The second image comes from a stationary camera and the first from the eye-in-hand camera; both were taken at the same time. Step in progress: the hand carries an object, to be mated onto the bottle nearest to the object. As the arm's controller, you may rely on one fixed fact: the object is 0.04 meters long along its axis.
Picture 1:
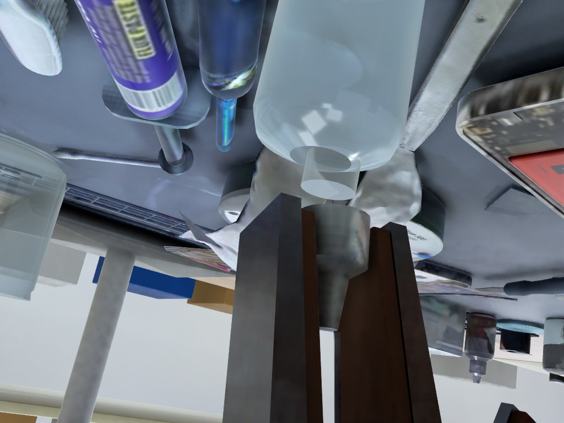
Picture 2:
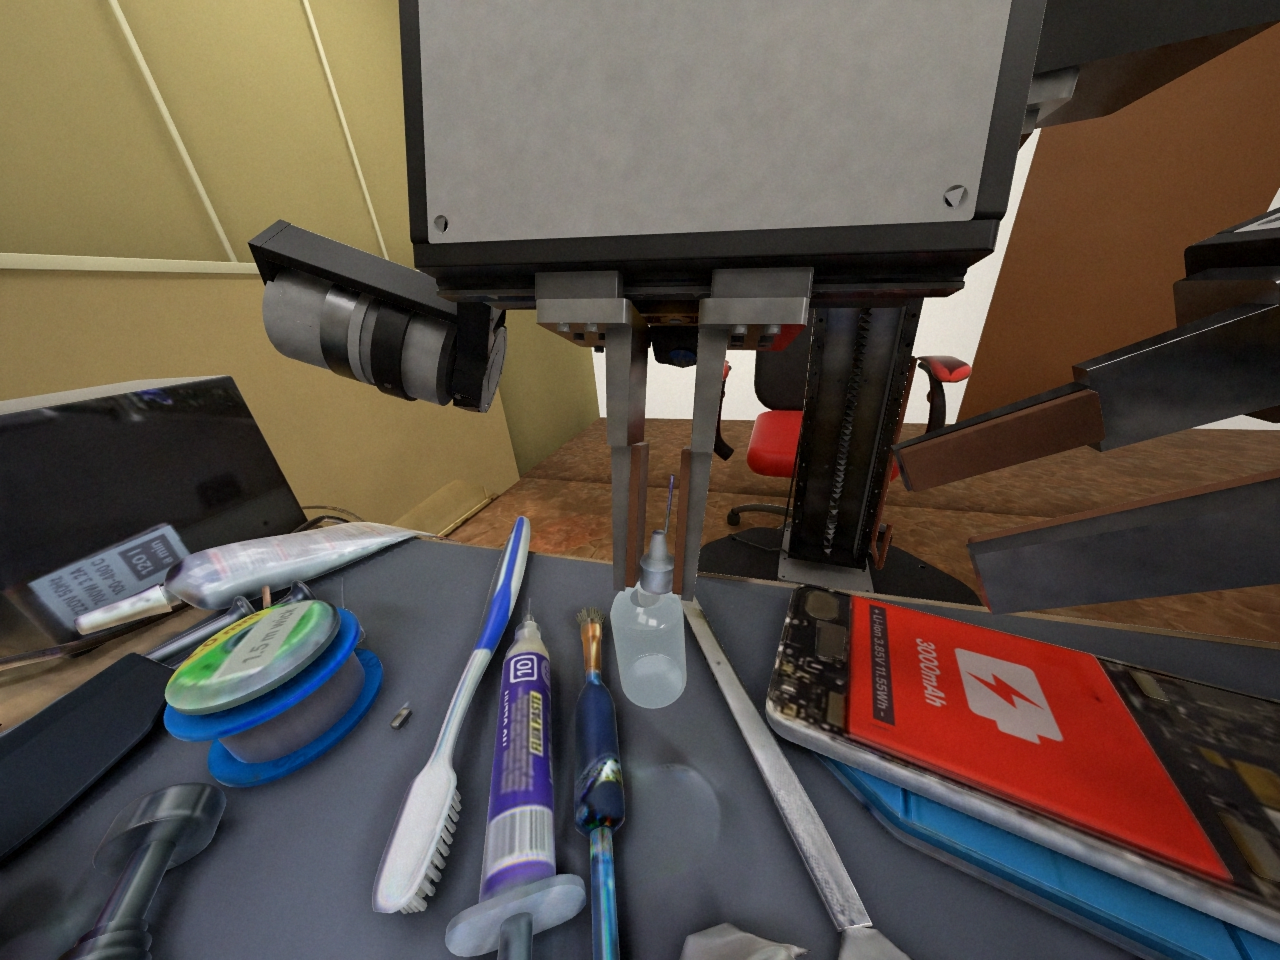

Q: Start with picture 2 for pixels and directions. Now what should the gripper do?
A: Tilt the object's tail end 4° left and 5° toward the camera, pivoting on its leading end. Shift the object 0.28 cm left and 0.31 cm away from the camera. Then slide it straight on.
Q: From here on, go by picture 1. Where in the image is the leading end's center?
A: [333, 217]
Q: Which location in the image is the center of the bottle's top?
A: [328, 190]
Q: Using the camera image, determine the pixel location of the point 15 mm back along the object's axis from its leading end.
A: [327, 300]
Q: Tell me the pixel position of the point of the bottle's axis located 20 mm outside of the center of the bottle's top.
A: [307, 304]
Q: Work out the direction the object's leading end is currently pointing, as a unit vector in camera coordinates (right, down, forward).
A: [0.11, -0.93, 0.35]
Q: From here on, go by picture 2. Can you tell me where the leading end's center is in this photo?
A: [658, 583]
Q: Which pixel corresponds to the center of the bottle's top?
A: [650, 585]
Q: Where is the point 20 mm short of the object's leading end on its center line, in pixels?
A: [658, 532]
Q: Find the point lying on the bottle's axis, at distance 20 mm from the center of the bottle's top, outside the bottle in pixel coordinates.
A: [646, 538]
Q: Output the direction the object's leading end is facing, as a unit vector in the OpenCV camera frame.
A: [0.01, 0.94, 0.35]
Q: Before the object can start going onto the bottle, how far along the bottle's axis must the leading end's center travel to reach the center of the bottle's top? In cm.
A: 0.34 cm
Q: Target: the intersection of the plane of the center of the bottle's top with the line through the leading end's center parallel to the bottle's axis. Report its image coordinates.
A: [658, 590]
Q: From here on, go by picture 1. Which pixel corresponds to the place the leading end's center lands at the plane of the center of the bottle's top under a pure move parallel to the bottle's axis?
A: [336, 199]
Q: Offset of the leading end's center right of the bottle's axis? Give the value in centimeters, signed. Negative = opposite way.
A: 0.18
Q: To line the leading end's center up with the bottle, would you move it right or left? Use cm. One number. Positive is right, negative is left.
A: -0.18
